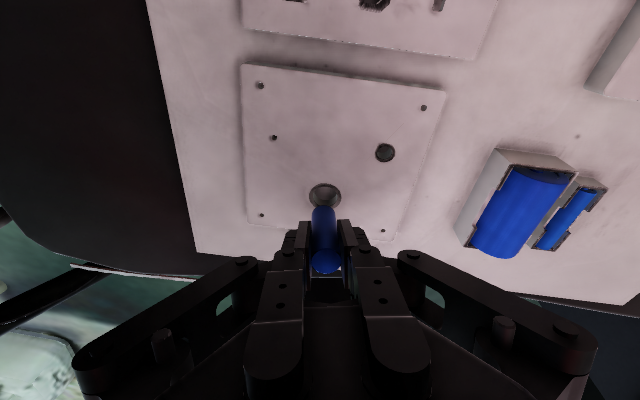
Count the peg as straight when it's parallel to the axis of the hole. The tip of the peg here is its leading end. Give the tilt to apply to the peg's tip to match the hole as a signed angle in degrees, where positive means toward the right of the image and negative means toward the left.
+4°

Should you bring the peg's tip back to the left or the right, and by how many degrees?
The right, 4°

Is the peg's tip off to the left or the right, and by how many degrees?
The left, 4°

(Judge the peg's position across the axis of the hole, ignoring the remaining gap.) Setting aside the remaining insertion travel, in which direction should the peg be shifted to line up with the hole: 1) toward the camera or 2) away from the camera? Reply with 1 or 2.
1

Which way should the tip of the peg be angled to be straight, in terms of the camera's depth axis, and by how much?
Toward the camera, 10°

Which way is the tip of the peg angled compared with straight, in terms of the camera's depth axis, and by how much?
Away from the camera, 10°

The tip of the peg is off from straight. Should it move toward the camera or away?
toward
